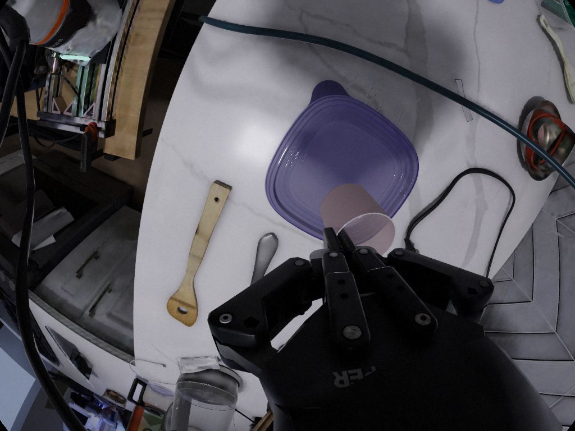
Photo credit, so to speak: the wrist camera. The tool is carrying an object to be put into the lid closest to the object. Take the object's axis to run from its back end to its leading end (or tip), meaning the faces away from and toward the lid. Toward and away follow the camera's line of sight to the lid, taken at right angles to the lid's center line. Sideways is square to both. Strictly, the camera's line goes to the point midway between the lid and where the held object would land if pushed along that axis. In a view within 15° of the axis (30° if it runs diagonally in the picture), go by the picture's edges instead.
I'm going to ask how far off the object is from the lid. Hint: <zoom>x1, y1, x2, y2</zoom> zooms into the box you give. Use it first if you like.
<zoom>160, 0, 510, 350</zoom>
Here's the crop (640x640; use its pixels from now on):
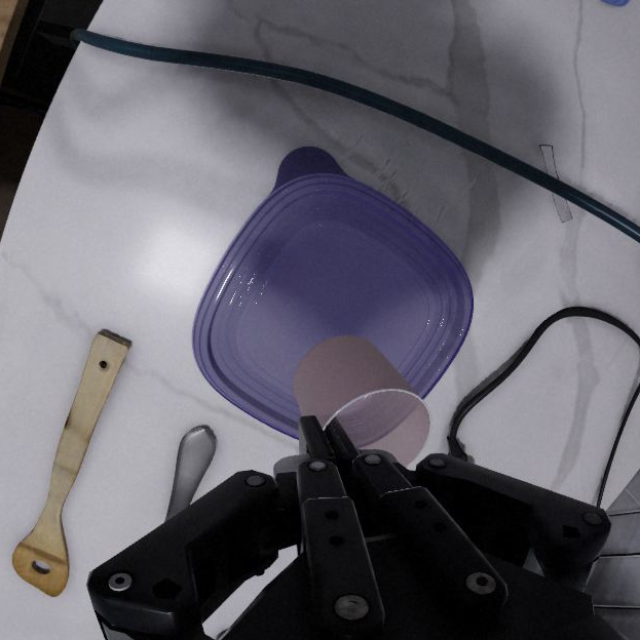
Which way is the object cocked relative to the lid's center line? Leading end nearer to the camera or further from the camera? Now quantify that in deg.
Nearer, 10 degrees
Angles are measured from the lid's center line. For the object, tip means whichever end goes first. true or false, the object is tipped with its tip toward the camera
true
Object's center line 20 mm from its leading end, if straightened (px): (348, 395)
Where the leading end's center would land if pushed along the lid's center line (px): (312, 323)
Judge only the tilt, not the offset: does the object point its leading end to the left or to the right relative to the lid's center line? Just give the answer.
Left
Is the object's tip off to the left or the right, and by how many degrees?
The left, 2°
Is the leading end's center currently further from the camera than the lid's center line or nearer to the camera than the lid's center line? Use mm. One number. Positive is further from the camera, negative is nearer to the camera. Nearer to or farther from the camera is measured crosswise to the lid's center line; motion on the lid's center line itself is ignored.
-13.8
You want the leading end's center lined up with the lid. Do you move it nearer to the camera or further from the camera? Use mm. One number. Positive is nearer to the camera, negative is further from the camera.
-13.8
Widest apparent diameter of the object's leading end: 92 px
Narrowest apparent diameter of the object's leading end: 74 px
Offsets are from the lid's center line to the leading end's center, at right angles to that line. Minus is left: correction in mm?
14.2 mm
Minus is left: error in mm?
-14.2 mm
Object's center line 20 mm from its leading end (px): (352, 400)
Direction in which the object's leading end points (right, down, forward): [-0.11, -0.55, 0.83]
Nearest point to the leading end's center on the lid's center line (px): (377, 383)
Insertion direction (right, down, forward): [0.01, -0.45, 0.89]
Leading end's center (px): (338, 375)
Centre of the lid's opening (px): (342, 329)
